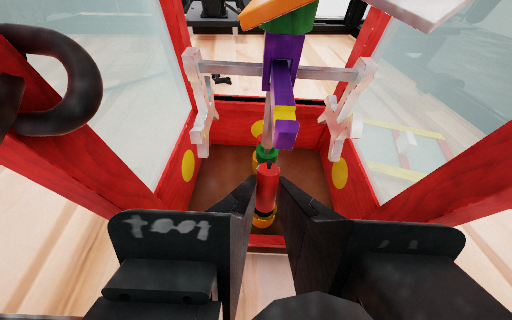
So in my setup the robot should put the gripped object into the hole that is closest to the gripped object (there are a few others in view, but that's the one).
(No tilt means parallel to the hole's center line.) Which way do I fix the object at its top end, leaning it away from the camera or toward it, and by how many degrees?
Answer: Toward the camera, 20°
